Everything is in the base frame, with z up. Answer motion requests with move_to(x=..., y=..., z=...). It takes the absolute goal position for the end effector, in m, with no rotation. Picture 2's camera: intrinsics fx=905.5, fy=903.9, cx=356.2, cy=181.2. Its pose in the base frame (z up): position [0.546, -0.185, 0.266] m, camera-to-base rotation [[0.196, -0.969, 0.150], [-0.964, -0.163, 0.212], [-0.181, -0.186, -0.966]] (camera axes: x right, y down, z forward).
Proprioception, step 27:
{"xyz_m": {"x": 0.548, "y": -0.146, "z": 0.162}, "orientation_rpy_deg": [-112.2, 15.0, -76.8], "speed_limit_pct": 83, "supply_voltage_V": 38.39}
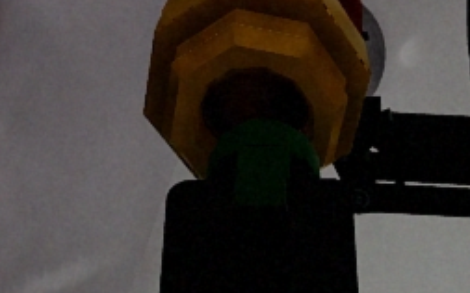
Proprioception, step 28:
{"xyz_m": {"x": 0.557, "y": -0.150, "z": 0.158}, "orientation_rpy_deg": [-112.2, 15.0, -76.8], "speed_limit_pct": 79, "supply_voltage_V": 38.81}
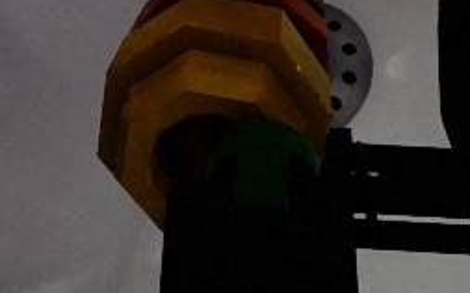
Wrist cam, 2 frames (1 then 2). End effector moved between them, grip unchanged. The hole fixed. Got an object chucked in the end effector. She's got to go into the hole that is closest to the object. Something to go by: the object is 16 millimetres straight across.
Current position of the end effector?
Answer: {"x": 0.557, "y": -0.150, "z": 0.158}
